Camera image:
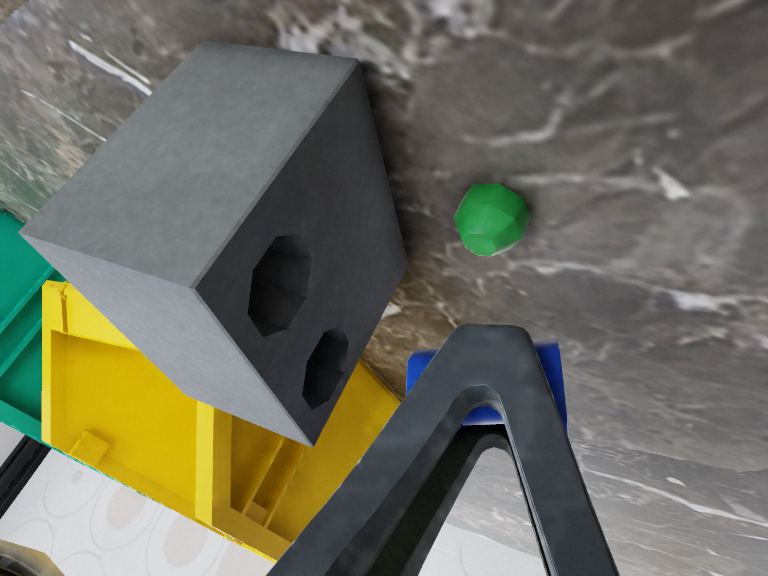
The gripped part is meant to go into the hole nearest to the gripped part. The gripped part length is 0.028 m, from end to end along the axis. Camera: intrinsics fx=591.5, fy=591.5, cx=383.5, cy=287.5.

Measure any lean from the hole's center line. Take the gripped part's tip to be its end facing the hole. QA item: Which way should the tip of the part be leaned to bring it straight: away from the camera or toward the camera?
The tip should be leaned 3.3° away from the camera.

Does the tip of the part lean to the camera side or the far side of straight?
It leans to the camera side, by 3.3°.

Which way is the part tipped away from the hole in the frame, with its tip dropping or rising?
dropping

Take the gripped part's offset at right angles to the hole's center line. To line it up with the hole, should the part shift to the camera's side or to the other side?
the other side

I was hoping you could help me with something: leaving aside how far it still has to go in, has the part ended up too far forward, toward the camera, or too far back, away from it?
forward
